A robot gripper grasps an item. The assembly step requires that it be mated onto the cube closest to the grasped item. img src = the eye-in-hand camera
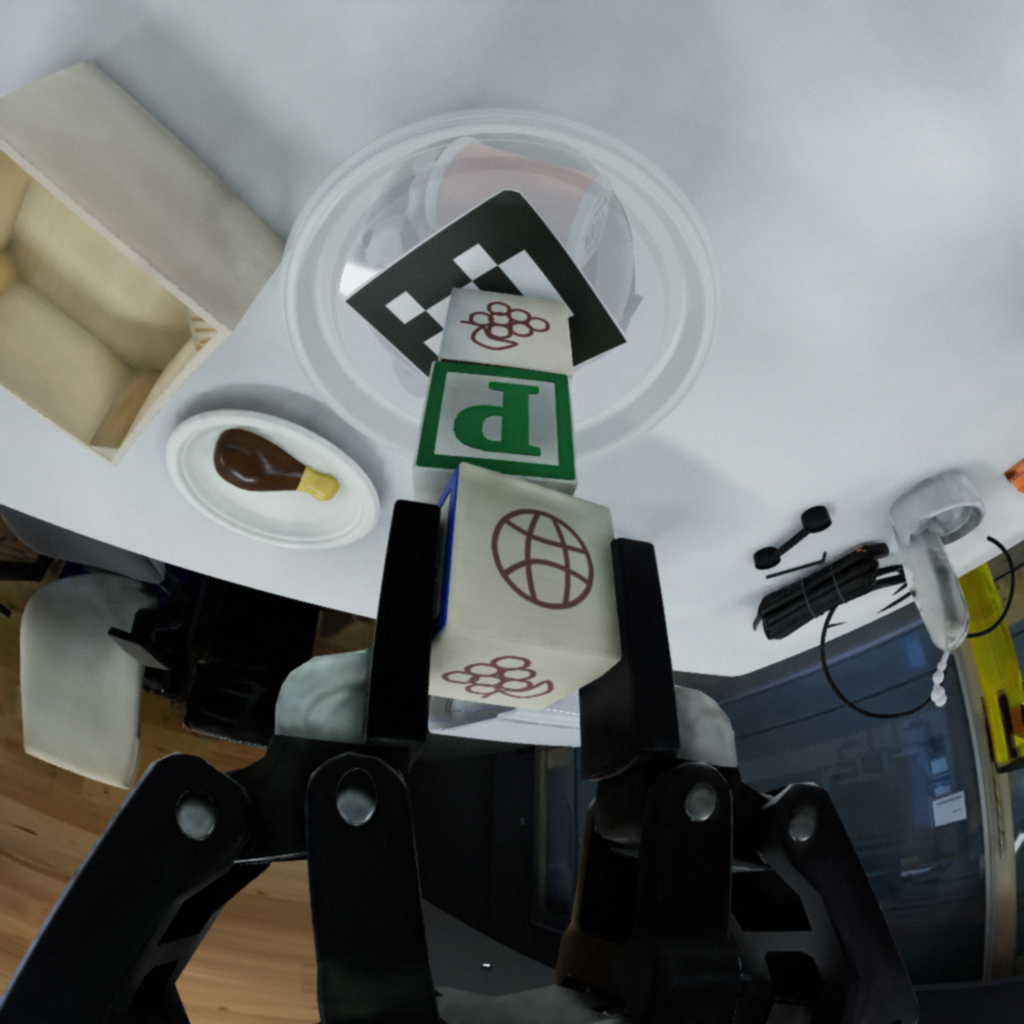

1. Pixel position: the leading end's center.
[505, 530]
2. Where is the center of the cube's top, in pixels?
[488, 520]
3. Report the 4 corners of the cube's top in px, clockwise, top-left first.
[410, 467], [580, 482], [549, 560], [416, 550]
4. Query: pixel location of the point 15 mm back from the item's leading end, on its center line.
[504, 600]
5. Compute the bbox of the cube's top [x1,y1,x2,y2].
[410, 467, 580, 560]
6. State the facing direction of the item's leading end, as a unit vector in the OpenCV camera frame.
[0.00, -0.78, 0.62]
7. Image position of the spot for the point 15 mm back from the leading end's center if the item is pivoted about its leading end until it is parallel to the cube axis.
[502, 603]
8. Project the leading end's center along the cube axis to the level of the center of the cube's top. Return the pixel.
[505, 515]
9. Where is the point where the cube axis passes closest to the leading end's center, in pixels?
[487, 534]
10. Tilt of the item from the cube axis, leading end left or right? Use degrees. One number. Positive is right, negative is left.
-1
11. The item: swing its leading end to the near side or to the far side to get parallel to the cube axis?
near side
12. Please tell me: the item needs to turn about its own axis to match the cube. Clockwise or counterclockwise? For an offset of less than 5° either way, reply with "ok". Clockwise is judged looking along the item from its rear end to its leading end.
counterclockwise
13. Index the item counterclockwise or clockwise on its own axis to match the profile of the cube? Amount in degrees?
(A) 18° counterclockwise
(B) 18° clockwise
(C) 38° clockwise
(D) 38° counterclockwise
A
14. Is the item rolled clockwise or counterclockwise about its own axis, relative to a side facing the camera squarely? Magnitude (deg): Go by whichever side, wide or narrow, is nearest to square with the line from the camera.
clockwise, 24°
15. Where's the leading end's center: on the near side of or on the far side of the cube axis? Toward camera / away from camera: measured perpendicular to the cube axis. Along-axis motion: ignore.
near side
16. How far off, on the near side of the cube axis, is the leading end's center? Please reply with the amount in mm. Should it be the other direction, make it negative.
+1.9
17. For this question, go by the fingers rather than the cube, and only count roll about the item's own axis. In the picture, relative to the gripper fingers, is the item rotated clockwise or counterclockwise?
It's rotated clockwise.
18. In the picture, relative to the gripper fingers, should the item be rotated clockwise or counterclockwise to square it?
It should be rotated counterclockwise.
